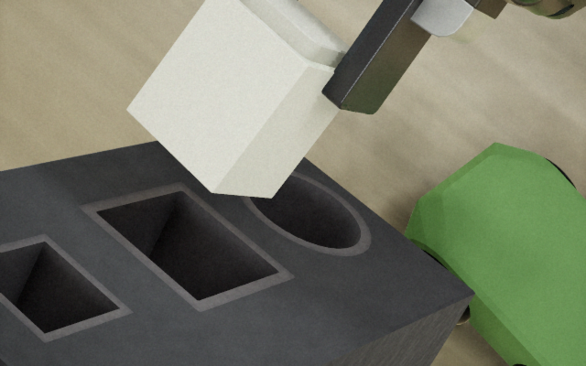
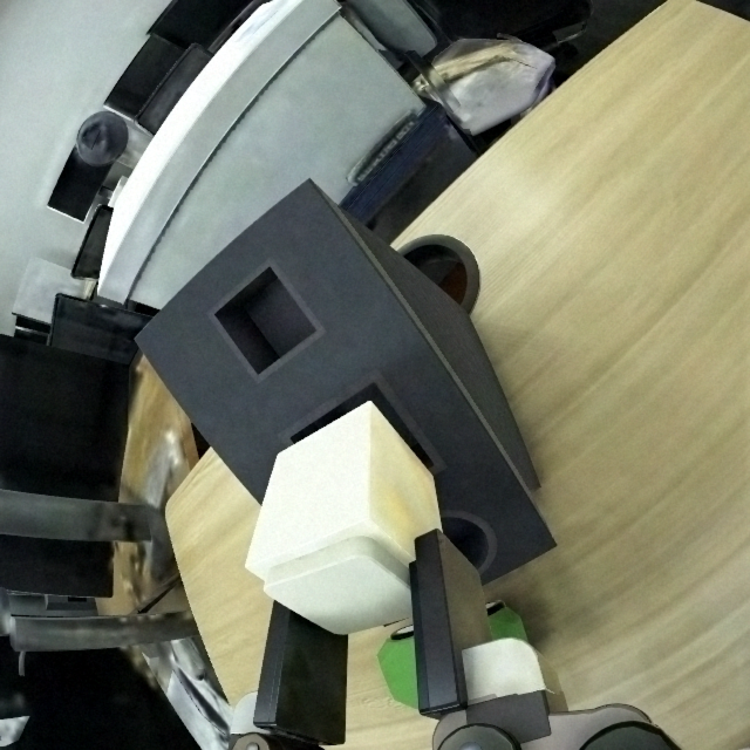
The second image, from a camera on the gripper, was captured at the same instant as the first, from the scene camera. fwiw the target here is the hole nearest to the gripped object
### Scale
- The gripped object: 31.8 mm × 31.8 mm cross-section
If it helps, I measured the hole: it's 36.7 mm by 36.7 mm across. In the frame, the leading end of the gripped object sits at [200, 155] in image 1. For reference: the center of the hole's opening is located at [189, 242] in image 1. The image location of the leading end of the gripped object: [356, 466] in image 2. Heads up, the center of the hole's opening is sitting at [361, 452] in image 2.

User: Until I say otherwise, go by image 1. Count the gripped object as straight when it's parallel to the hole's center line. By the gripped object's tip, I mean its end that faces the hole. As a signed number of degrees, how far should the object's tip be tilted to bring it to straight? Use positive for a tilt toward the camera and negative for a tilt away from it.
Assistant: -10°
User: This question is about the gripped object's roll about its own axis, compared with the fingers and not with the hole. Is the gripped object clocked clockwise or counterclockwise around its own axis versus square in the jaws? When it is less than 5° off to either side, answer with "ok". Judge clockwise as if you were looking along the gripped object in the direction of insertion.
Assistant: ok
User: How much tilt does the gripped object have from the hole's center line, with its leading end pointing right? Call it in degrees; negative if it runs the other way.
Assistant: -10
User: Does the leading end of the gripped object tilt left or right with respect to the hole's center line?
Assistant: Left
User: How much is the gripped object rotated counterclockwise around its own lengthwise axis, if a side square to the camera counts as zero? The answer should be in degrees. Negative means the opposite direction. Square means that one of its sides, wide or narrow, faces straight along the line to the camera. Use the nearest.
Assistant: -26
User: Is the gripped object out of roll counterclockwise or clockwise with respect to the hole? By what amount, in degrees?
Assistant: Clockwise, 1°
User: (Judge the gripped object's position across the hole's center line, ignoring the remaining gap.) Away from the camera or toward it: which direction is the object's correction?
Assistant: Away from the camera.
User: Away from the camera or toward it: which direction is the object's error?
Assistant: Toward the camera.
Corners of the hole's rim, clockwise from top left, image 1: [95, 211], [182, 190], [279, 272], [197, 301]
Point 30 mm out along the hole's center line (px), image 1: [238, 148]
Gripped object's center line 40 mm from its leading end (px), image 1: [295, 27]
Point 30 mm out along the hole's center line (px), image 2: [350, 499]
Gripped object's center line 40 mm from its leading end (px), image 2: [349, 590]
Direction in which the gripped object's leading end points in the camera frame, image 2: [0.00, -0.47, 0.88]
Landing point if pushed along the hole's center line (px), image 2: [364, 431]
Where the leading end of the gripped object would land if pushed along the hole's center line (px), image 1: [160, 233]
